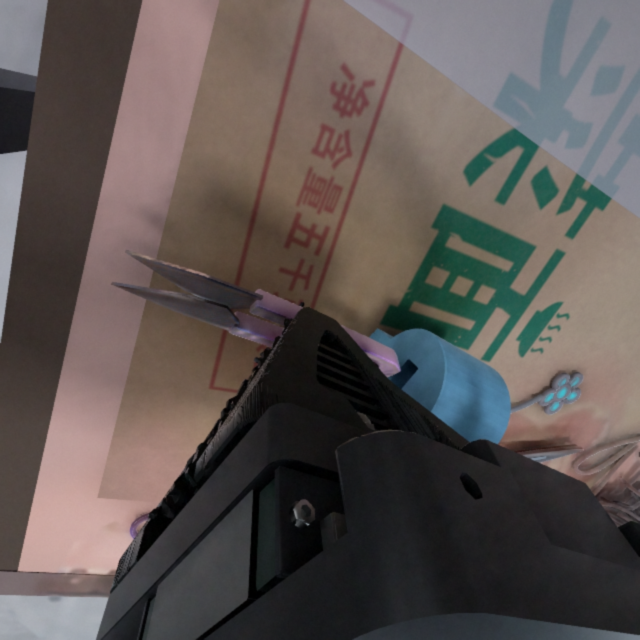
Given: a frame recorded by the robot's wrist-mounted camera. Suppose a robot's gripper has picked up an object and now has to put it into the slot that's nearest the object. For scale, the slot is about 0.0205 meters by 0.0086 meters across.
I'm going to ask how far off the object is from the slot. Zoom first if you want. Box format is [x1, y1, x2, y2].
[230, 240, 480, 490]
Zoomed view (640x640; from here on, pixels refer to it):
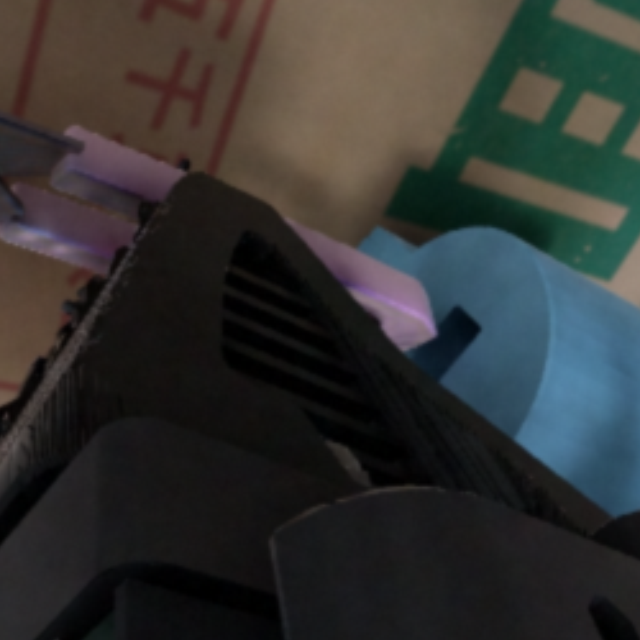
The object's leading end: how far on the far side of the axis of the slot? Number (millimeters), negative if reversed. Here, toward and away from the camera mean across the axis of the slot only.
3.6
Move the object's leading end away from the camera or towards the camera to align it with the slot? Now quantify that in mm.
Towards, 3.6 mm
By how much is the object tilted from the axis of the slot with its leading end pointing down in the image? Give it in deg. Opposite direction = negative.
-4
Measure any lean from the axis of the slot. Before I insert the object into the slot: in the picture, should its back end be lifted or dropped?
Lifted
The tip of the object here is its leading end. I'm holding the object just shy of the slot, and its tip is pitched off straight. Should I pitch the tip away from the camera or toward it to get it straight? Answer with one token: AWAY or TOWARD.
TOWARD
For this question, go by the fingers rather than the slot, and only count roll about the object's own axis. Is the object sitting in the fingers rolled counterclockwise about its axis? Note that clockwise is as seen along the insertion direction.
No
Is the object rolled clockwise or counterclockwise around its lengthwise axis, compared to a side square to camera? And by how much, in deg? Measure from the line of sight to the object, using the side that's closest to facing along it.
Counterclockwise, 36 deg
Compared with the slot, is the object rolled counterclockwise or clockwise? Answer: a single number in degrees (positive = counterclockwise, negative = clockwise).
-29
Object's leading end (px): [412, 327]
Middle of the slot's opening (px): [432, 359]
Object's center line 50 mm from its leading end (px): [159, 232]
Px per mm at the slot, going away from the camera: 4.0
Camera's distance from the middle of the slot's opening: 15.9 cm
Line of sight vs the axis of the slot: 51 deg
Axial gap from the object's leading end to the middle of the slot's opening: 3.7 mm
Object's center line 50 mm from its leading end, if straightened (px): [158, 205]
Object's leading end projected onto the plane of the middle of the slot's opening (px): [428, 335]
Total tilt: 6 deg
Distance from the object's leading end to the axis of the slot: 4.9 mm
